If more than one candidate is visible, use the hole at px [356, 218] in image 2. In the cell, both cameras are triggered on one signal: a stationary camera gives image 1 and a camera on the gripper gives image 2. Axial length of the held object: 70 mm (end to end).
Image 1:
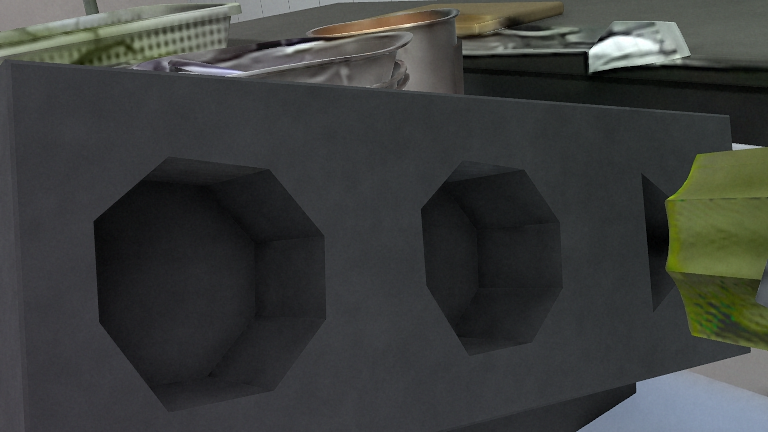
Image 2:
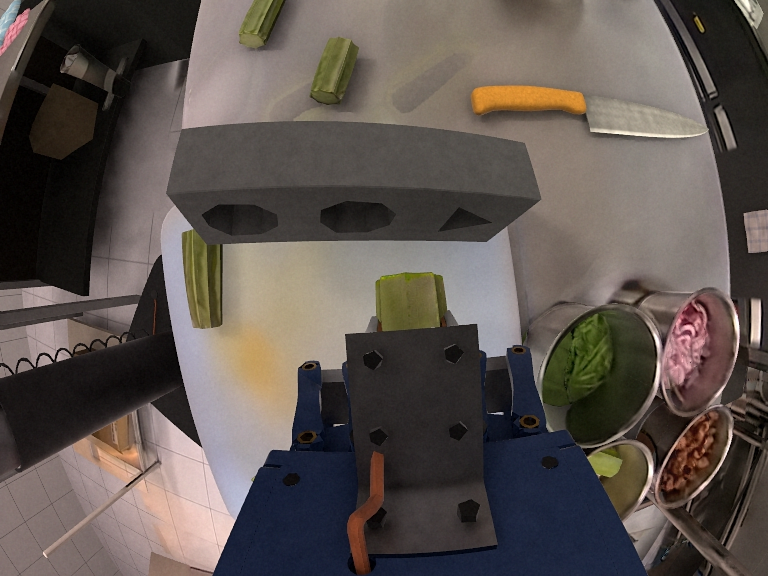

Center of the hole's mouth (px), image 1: [495, 255]
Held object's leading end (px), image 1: [710, 243]
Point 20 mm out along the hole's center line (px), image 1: [563, 252]
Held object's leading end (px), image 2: [407, 277]
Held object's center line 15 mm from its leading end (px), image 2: [409, 304]
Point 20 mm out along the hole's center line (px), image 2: [357, 251]
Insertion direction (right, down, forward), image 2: [-0.07, -0.97, 0.22]
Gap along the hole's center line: 36.0 mm
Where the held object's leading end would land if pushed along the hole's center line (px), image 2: [401, 219]
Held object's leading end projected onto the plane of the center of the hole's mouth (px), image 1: [575, 250]
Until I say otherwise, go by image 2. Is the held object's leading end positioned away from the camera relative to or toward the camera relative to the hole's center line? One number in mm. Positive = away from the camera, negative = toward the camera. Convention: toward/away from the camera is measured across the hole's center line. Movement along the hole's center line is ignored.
6.2
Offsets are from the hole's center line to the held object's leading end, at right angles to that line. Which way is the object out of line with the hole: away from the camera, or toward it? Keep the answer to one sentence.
It is out of line away from the camera.
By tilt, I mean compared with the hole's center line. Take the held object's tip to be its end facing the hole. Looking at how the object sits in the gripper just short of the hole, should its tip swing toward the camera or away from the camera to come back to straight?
Its tip should swing 5.2° away from the camera.
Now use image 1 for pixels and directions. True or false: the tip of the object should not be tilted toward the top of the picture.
True
